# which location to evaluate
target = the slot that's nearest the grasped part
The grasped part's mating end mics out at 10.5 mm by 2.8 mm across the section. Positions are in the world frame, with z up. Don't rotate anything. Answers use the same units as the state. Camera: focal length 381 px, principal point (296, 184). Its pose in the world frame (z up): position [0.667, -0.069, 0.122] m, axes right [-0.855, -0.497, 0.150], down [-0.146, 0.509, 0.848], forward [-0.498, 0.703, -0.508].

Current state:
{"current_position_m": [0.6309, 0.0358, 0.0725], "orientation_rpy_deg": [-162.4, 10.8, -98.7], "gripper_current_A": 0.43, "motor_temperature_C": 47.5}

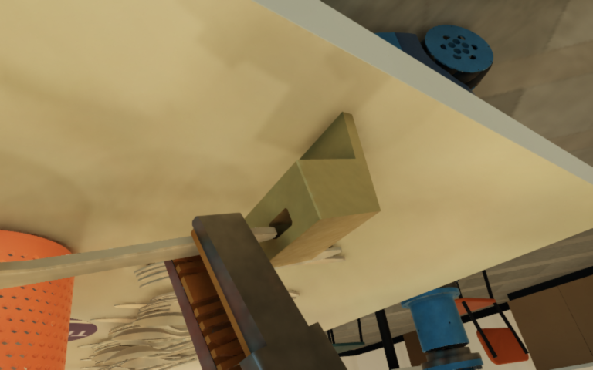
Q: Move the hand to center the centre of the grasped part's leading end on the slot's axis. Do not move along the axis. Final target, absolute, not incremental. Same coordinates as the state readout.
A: [0.6314, 0.0342, 0.0702]
